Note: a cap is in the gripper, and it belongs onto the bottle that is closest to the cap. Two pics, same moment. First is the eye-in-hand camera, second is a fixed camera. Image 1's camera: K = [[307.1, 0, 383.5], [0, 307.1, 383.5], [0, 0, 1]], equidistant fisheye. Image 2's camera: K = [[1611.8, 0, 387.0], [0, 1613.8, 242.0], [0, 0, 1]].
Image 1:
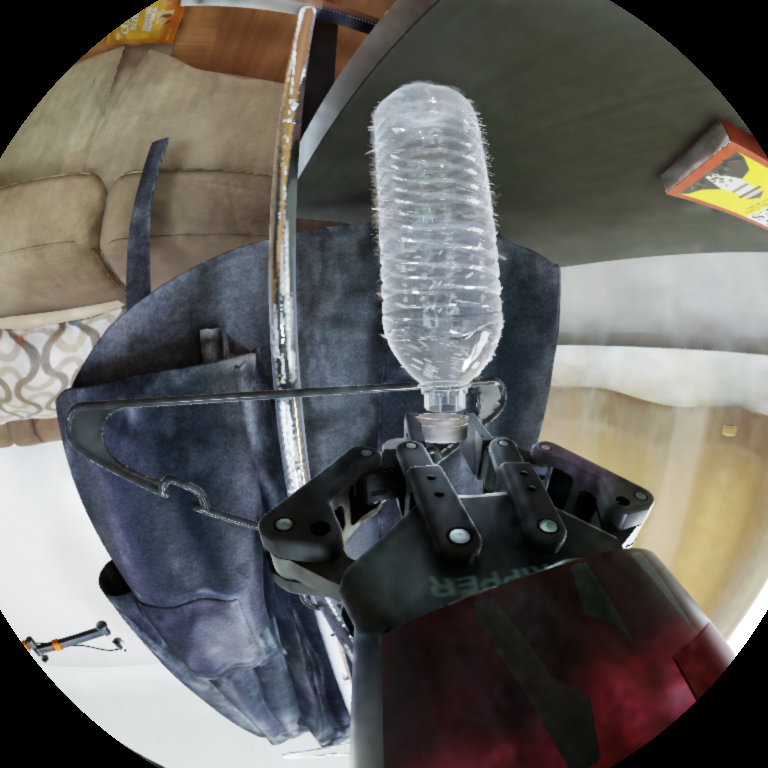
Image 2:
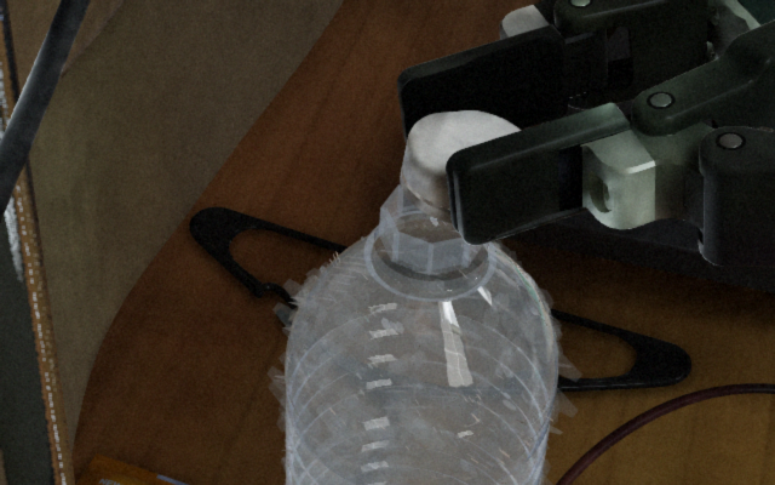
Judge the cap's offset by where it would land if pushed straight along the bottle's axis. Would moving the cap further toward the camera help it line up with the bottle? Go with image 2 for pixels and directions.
Yes
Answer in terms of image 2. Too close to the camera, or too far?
Too far.
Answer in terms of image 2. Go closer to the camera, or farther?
Closer.
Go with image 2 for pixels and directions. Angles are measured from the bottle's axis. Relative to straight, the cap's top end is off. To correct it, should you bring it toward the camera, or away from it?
toward
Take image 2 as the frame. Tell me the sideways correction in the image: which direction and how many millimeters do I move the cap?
Left, 6.2 mm
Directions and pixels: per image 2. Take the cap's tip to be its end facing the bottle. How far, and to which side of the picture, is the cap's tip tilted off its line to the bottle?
4.3° to the left
